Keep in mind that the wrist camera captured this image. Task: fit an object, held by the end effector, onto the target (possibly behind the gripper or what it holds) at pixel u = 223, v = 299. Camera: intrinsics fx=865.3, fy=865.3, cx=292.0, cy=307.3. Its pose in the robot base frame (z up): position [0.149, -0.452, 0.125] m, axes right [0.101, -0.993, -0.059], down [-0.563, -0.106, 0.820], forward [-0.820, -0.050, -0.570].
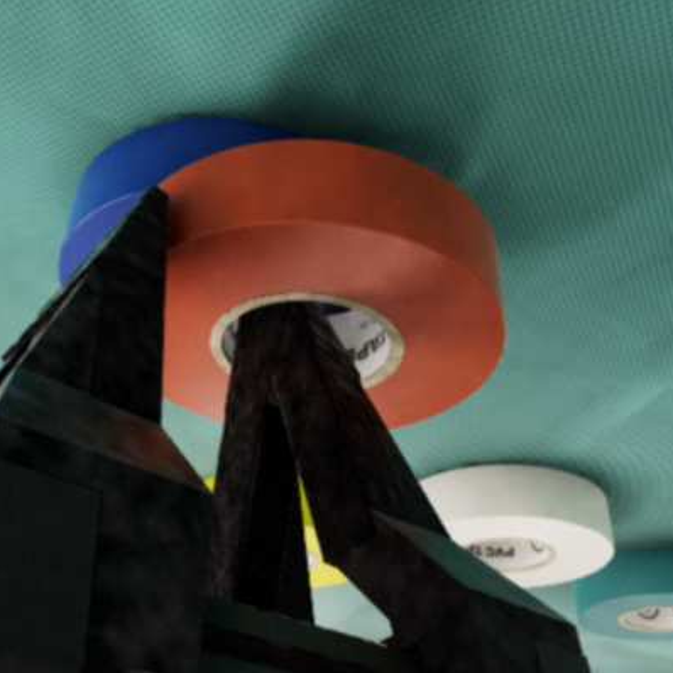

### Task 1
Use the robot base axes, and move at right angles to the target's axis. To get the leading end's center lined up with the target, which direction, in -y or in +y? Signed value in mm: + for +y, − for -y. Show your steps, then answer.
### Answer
Move right ≈ -17.7 mm, along [0.02, -1.00, 0.00]
Move away from the camera ≈ 16.1 mm, along [-1.00, -0.02, 0.00]
y: -17.7 × -1.0 + 16.1 × -0.02 = 17.4 mm
So: 17.4
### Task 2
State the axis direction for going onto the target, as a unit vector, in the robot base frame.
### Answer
[0.00, 0.00, -1.00]
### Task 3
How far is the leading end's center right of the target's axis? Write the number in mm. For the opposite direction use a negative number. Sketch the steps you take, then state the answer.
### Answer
Leading end at [310, 271], target at [223, 299]
Gap along the axis ≈ 2.4 mm
Pushed straight on, it lands at [310, 262]
Its miss has a component of 82.8 px right
Scale that way ≈ 4.68 px/mm
Offset = 82.8 / 4.68 = 17.7 mm
So: 17.7
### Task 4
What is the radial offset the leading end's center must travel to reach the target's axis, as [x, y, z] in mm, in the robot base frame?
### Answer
[-16.5, 17.4, 0.0]
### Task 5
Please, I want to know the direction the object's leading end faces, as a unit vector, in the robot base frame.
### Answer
[-0.01, 0.01, -1.00]
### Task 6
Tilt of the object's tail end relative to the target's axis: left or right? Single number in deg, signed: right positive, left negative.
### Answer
1
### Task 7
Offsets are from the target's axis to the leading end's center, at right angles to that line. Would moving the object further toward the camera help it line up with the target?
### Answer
No
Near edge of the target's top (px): [227, 185]
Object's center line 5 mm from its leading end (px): [309, 291]
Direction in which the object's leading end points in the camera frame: [0.05, -0.82, 0.57]
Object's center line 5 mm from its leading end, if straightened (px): [309, 291]
